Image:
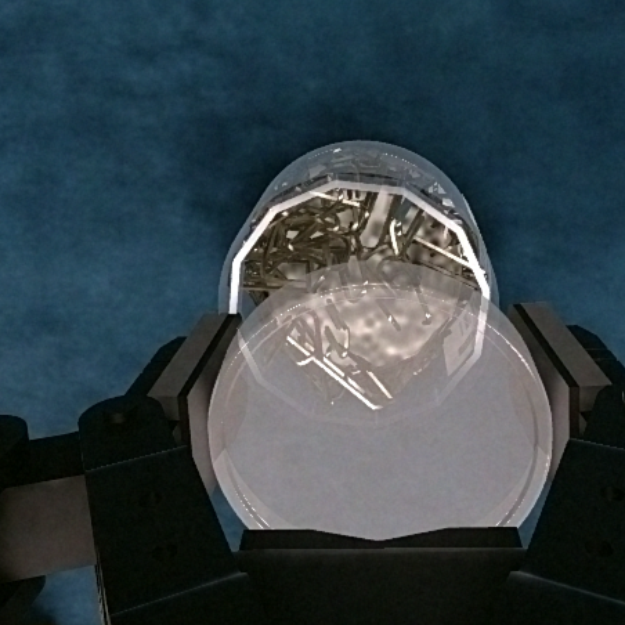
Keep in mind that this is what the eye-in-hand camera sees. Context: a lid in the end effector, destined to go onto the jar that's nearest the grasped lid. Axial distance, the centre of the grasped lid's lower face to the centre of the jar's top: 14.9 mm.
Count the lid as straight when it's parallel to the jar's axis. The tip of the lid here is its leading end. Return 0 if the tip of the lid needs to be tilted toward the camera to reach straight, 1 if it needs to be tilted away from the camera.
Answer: 1

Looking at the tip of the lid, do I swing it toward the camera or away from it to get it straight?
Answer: Away

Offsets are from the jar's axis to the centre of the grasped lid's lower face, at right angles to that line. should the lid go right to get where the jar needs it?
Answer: no

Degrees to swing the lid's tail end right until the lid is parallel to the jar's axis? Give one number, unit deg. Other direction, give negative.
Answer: -1

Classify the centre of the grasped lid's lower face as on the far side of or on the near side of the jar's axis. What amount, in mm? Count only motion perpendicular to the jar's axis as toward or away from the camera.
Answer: 13 mm to the far side

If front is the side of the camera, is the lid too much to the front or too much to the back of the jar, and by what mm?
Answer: Too much to the back, 13 mm.

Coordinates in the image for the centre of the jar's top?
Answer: (356, 307)

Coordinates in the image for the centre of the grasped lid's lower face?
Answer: (377, 411)

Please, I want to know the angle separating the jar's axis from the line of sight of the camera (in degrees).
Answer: 23

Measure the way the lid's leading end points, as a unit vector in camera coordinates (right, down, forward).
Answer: [0.06, -0.23, 0.97]

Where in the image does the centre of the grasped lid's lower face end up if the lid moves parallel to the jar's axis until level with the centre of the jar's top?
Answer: (377, 371)
